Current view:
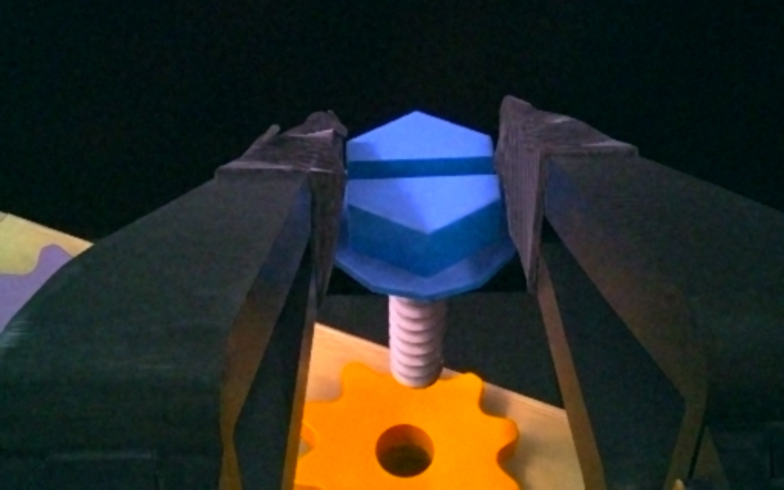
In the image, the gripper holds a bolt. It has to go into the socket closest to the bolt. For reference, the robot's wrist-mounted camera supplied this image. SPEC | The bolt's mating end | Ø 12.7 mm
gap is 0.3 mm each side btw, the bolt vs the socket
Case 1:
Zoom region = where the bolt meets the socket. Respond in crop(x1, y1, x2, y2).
crop(230, 90, 620, 480)
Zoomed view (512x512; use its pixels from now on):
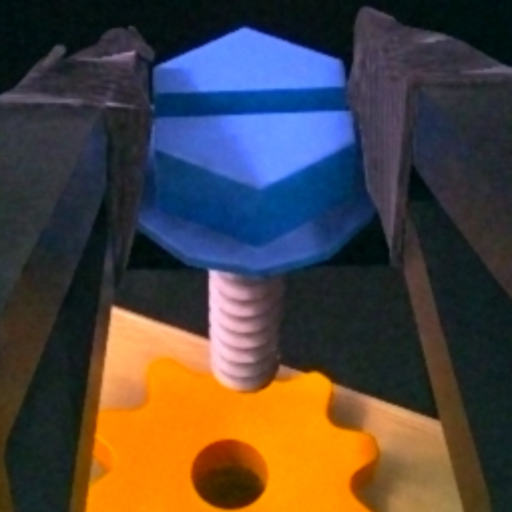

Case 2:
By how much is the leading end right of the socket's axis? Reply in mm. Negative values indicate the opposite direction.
1.8

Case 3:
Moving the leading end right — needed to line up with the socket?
No

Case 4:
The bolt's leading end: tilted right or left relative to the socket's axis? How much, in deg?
1° right

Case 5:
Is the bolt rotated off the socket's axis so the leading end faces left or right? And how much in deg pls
1° right

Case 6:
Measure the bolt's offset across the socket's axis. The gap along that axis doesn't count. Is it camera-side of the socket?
No.

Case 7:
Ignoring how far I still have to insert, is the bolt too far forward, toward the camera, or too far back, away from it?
It's too far back.
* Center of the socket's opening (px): (230,473)
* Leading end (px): (245,363)
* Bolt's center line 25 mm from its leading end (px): (247,269)
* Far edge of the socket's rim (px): (231,438)
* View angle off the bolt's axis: 32°
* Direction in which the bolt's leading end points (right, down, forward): [0.01, 0.64, 0.77]
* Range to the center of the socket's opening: 22.1 cm

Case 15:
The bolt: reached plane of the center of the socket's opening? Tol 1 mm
No
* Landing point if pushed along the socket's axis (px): (241,456)
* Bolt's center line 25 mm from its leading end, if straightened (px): (250,268)
